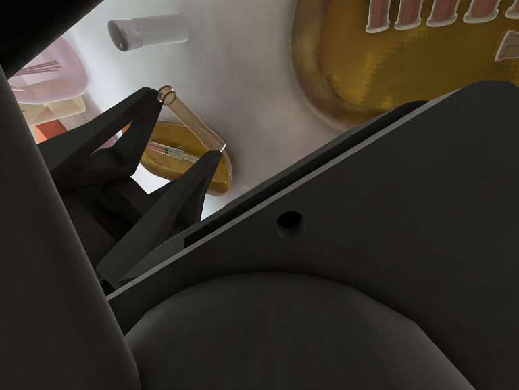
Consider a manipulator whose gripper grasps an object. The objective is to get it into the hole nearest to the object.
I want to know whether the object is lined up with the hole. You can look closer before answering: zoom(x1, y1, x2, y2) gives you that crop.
zoom(170, 120, 270, 220)
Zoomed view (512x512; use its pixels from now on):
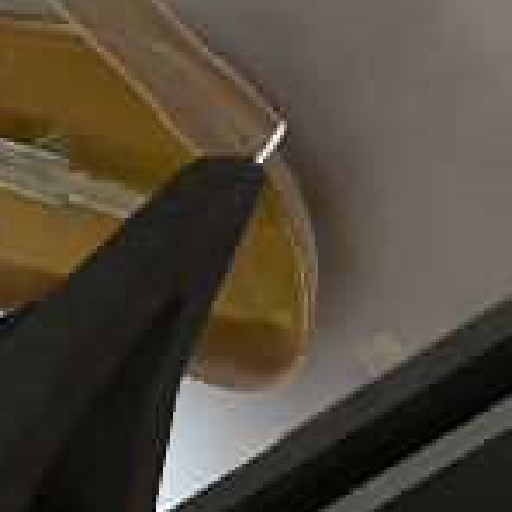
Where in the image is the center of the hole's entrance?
(252, 152)
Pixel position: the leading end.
(371, 339)
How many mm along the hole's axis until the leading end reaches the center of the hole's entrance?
22 mm
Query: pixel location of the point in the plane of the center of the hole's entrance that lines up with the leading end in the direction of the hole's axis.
(228, 207)
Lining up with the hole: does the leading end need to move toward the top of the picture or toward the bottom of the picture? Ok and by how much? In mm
6 mm up
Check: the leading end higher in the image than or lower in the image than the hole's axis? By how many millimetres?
6 mm lower
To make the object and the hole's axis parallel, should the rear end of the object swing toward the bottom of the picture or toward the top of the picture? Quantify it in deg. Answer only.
16° up
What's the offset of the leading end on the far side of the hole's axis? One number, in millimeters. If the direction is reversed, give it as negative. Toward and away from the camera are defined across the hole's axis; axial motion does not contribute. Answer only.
+10
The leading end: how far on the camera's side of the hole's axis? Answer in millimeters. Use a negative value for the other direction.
-10
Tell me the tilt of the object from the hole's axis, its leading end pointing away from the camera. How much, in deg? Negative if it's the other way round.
-4
